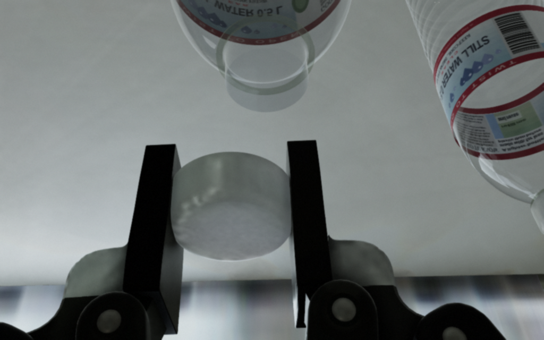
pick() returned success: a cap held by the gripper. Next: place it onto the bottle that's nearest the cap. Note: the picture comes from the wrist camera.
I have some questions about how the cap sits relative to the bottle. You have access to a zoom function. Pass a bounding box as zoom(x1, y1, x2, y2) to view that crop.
zoom(130, 0, 400, 270)
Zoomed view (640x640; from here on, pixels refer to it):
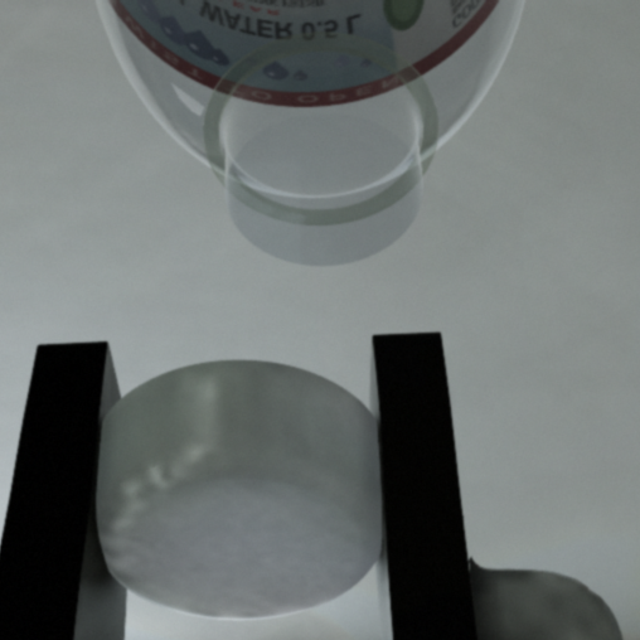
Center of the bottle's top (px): (324, 194)
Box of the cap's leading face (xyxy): [95, 356, 383, 533]
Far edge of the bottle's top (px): (323, 267)
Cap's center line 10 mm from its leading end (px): (240, 536)
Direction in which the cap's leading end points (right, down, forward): [-0.04, -0.76, 0.65]
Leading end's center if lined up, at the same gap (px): (336, 415)
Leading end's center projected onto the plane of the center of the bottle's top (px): (243, 233)

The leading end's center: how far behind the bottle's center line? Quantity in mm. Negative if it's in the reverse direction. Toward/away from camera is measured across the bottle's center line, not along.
+5.6

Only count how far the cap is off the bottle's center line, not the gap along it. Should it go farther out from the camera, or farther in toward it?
Farther in toward the camera, 5.6 mm.

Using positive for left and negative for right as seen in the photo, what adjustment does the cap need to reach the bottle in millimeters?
-9.3 mm

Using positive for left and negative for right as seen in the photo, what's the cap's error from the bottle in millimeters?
+9.3 mm
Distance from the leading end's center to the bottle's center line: 10.9 mm
